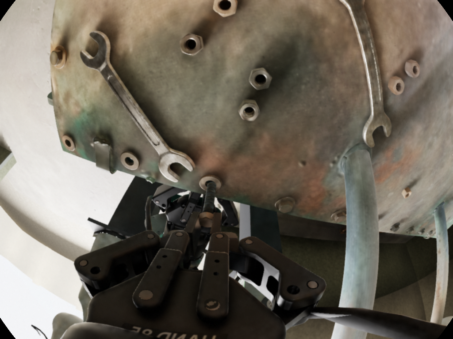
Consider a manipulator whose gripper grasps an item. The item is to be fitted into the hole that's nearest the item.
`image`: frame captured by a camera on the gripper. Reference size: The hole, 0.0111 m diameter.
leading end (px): [212, 184]
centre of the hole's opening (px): [210, 184]
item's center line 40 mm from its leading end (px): [207, 216]
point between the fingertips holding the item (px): [207, 222]
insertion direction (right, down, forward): [0.06, -0.63, 0.78]
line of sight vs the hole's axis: 44°
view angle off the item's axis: 45°
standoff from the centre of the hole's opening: 2.8 mm
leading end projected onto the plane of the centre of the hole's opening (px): [212, 182]
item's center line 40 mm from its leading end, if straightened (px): [206, 216]

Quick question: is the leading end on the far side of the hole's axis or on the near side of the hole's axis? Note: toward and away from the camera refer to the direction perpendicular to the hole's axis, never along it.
near side

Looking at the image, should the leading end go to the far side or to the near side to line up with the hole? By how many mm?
far side, 2.8 mm

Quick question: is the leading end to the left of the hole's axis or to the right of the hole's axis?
right

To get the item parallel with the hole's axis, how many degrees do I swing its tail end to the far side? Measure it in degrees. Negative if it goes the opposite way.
-1
